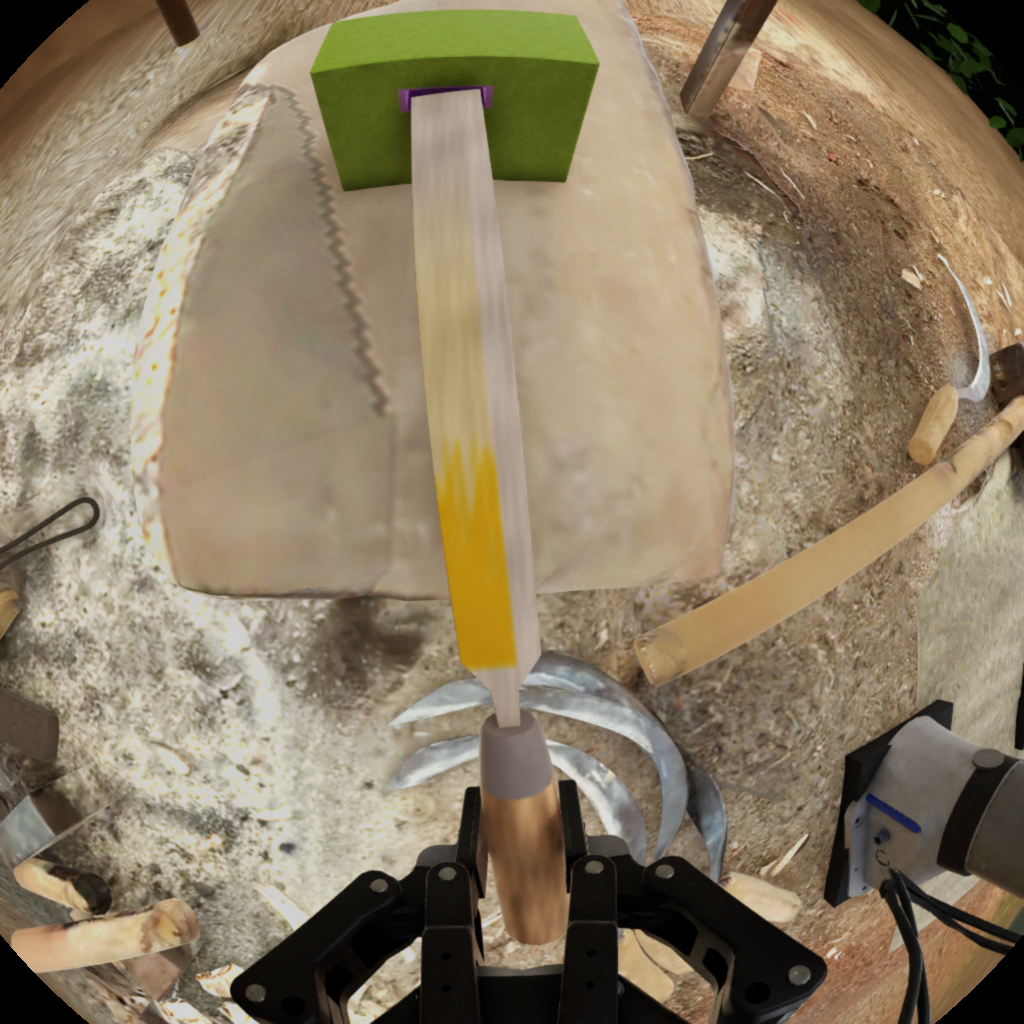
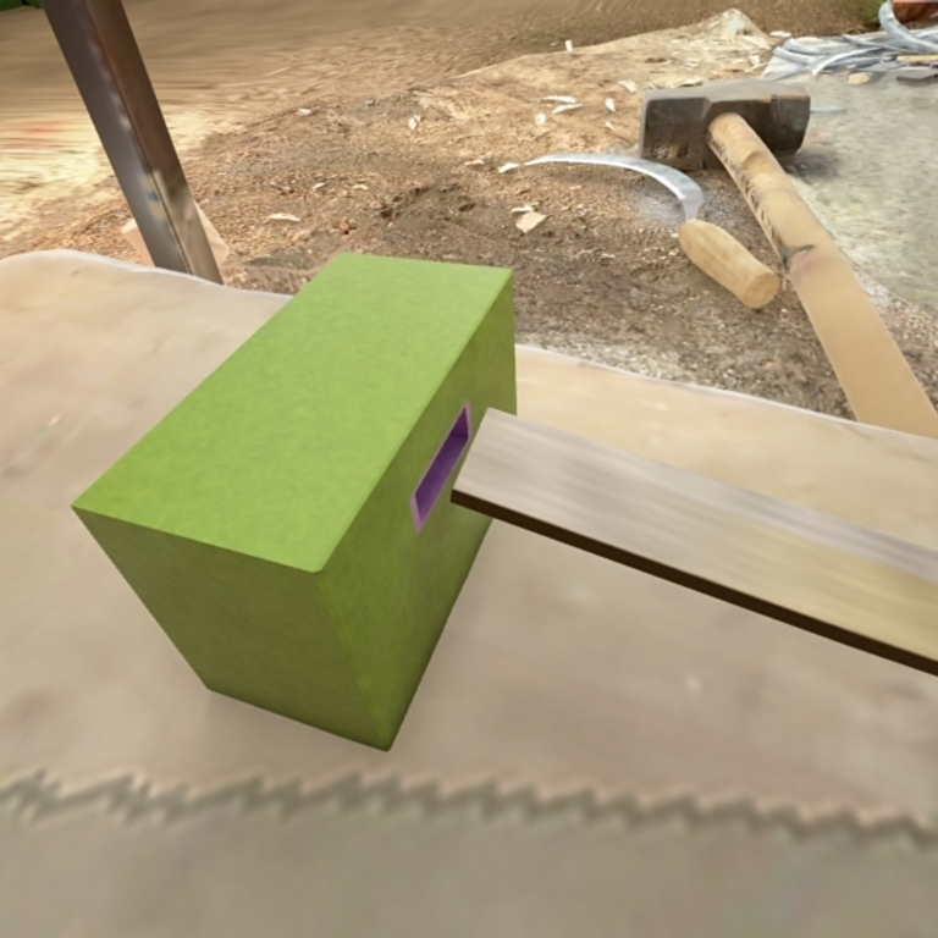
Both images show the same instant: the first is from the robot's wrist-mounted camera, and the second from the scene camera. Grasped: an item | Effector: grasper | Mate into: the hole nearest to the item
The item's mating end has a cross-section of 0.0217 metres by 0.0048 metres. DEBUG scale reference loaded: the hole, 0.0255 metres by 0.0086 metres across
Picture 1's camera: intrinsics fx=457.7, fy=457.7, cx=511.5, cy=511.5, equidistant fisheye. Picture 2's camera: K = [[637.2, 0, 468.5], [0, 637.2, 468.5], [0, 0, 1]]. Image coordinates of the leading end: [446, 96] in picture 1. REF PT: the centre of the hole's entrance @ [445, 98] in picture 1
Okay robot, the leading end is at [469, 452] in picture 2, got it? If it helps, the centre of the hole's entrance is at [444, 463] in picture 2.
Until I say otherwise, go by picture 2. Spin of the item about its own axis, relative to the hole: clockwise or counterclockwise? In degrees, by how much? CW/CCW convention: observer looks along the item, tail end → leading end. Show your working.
Across its leading end, its midline runs from [450, 495] to [486, 414]
Matched to the hole, that would run from [451, 492] to [485, 417]
So it's rolled about 5° counterclockwise
=> 5° counterclockwise

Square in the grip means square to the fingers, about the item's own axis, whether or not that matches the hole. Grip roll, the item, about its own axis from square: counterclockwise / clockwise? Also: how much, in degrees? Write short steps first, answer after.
Across its leading end, its midline runs from [450, 495] to [486, 414]
Square in the fingers, that would run from [450, 496] to [486, 412]
So it's rolled about 2° clockwise
=> 2° clockwise

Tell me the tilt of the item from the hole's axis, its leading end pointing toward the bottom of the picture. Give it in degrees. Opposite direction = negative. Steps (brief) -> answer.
Leading end at [469, 452]
50 mm back along its center line: [732, 541]
If it were straight, that would be at [755, 507]
The difference has a component of 38.6 px toward the bottom of the picture
At about 5.83 px/mm, that's 38.6 / 5.83 = 6.6 mm
Its tail end leans asin(6.6 / 50) = 8° that way, so its leading end points toward the top of the picture
=> -8

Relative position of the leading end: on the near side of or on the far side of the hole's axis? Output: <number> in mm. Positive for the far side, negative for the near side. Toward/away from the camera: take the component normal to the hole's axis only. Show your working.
Picture 2: leading end at [469, 452], hole at [444, 463]
Picture 1: leading end at [446, 96], hole at [445, 98]
Let g be the gap along the axis, d the offset away from picture 2's camera, and s the offset downward in picture 2
s ≈ -2.9 mm
In picture 2 it looks 4.2 mm out along the axis: 0.94 g + 0.34 d = 4.2
In picture 1 it looks 0.1 mm across the axis (right is positive): 0.71 d - 0.71 s = 0.1
Solving: g = 5.5 mm, d = -2.8 mm
=> -2.8

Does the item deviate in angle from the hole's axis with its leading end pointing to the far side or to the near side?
Near side

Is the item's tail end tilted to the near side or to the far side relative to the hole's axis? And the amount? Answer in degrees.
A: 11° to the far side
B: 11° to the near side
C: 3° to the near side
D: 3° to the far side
A

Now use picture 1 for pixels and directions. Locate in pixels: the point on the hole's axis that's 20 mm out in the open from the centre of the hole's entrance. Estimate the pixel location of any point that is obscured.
[445, 130]

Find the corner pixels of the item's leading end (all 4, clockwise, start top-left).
[410, 96], [480, 88], [480, 97], [413, 106]

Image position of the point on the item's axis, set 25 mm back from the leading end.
[450, 153]

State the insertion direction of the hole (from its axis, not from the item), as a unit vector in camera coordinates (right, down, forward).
[-0.08, -0.99, 0.10]

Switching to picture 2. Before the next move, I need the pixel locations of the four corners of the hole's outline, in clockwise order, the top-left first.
[465, 406], [468, 438], [421, 525], [414, 493]

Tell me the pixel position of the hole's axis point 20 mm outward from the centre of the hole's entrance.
[544, 483]

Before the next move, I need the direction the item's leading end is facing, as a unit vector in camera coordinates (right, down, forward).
[-0.94, -0.32, 0.10]

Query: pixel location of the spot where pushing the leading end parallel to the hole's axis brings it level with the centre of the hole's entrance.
[442, 447]

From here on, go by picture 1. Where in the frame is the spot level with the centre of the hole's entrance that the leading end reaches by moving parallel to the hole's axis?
[446, 88]

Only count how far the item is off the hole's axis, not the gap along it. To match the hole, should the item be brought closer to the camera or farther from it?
Farther

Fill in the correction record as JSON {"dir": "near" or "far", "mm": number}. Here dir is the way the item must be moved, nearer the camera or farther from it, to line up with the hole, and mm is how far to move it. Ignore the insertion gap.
{"dir": "far", "mm": 4.1}
